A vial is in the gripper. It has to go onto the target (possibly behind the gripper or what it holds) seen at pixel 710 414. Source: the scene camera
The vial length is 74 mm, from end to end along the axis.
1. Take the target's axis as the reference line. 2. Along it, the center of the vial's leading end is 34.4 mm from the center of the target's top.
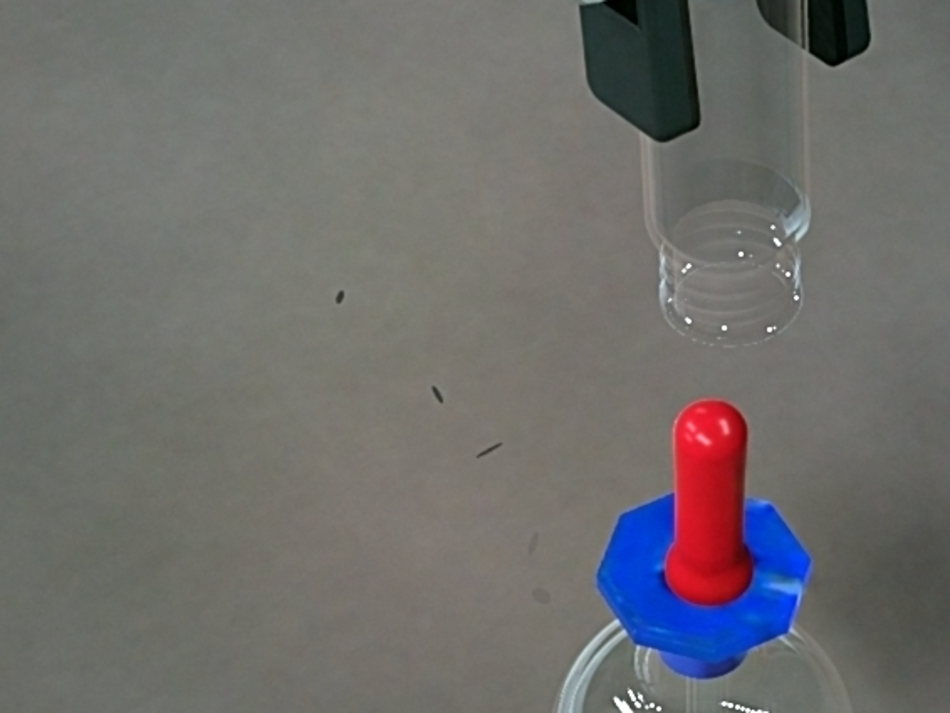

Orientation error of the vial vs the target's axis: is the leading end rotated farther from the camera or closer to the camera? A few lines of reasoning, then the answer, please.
If it were straight, the vial would be seen about 42° from end-on
It's seen about 49° from end-on
Its rear end leans 49 - 42 = 7° farther from the camera, so its leading end points closer to the camera
=> Closer
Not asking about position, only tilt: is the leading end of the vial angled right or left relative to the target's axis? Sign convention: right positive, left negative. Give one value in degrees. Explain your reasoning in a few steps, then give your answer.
Leading end at [731, 301]
50 mm back along its center line: [721, 59]
If it were straight, that would be at [734, 83]
The difference has a component of 13.1 px left
At about 6.5 px/mm, that's 13.1 / 6.5 = 2.0 mm
Its rear end leans asin(2.0 / 50) = 2° that way, so its leading end points right
=> 2
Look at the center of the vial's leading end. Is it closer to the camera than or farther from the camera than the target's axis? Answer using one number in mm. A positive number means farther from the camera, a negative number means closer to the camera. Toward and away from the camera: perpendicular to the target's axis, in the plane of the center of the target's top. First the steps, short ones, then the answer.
Leading end at [731, 301], target at [710, 414]
Gap along the axis ≈ 34.4 mm
Pushed straight on, it lands at [729, 438]
Its miss has a component of 24.0 px closer to the camera
Scale that way ≈ 4.49 px/mm
Offset = 24.0 / 4.49 = 5.3 mm
=> -5.3
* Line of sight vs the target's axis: 41°
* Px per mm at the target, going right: 5.9
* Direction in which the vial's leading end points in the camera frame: [0.07, 0.74, 0.67]
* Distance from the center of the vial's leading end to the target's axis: 6.2 mm
